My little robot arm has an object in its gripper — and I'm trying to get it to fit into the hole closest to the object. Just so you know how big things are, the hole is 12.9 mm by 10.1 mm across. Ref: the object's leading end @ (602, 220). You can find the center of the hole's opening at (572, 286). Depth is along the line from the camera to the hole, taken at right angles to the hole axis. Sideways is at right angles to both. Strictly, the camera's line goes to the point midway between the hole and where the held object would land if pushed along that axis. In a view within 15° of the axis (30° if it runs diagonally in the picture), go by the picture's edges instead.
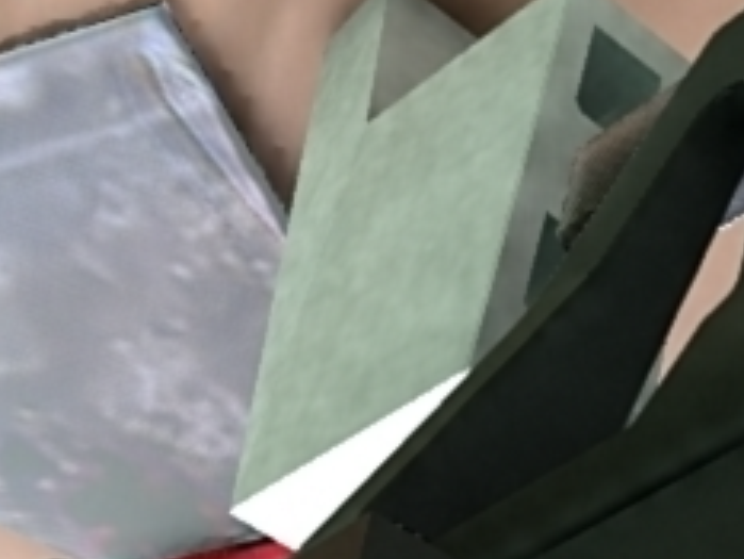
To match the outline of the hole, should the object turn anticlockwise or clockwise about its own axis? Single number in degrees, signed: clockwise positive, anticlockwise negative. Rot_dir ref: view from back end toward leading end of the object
1
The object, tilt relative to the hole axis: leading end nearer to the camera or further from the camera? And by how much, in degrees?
Further, 1°
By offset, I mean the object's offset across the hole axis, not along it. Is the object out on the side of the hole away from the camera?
No
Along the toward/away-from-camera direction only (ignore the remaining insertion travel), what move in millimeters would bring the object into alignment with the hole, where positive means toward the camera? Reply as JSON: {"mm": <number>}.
{"mm": -4.0}
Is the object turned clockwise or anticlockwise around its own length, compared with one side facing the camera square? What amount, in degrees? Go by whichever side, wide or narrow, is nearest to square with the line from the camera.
Anticlockwise, 34°
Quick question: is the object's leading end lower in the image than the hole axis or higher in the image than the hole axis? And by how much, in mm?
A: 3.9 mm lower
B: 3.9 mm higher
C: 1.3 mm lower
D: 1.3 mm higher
B
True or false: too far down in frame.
False
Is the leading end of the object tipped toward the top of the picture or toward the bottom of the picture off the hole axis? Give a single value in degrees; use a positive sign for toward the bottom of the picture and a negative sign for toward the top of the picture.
0
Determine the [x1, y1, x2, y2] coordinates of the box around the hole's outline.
[520, 211, 620, 363]
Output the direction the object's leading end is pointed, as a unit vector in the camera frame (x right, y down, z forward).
[-0.70, 0.40, 0.59]
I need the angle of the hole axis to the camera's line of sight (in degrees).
49°
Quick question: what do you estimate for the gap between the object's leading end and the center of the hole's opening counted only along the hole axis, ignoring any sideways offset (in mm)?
10.9 mm
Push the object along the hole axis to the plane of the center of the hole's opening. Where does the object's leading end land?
(528, 267)
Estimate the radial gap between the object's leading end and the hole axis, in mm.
5.6 mm
